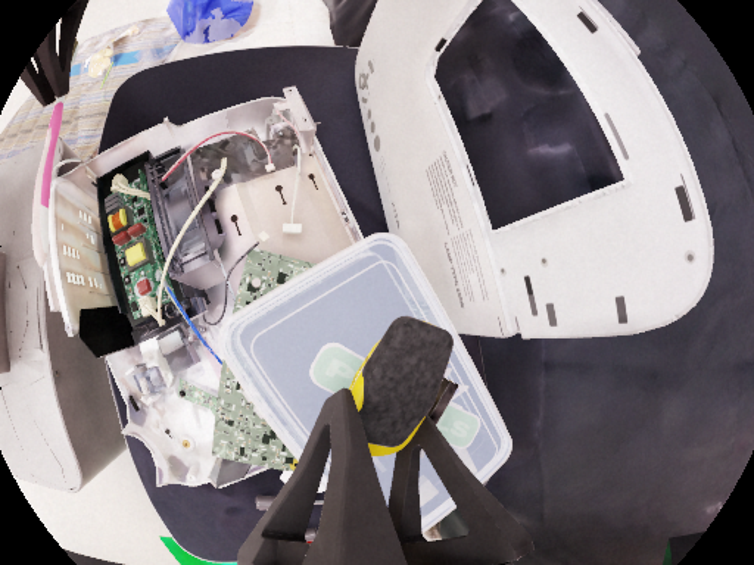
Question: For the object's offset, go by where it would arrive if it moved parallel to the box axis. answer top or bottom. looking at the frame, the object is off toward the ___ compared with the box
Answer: top
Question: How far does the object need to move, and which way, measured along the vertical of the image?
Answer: 22 mm toward the bottom
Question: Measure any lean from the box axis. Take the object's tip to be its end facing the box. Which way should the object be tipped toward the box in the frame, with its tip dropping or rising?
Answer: dropping
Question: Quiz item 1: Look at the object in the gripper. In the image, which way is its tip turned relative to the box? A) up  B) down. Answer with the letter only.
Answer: A
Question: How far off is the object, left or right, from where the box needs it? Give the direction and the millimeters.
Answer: 12 mm left
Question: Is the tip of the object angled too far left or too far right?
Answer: Too far left
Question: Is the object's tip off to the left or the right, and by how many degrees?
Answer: The left, 7°
